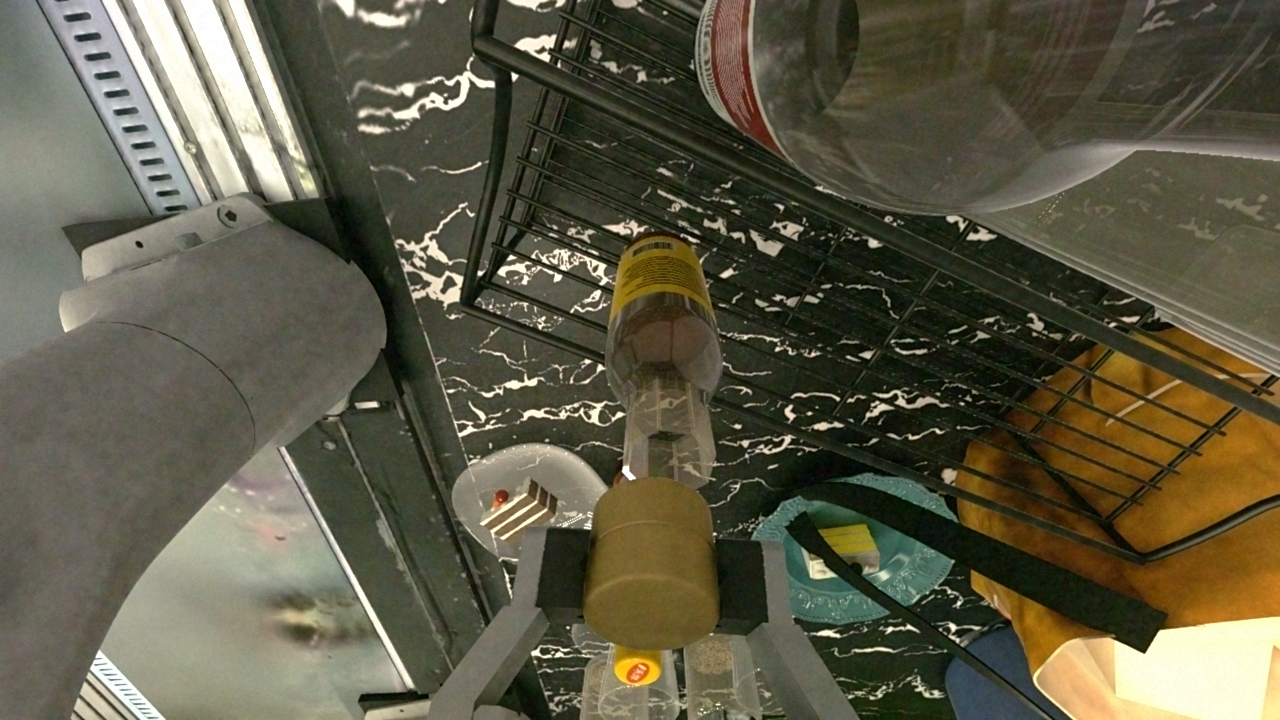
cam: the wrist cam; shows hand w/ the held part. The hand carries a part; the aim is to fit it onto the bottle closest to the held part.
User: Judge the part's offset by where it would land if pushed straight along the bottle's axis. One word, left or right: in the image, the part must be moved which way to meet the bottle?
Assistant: right
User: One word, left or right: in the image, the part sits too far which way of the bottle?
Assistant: left
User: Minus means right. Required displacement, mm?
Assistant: -4.6 mm
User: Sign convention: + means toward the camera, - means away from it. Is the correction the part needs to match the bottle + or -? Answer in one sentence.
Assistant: The correction is +.
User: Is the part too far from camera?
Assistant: Yes
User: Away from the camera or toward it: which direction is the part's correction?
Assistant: Toward the camera.
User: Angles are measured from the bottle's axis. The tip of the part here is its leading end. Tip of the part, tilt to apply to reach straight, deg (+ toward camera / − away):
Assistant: -5°
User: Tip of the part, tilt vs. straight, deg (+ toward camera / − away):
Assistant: 5°
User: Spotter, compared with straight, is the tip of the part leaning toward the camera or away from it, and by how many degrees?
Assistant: Toward the camera, 5°
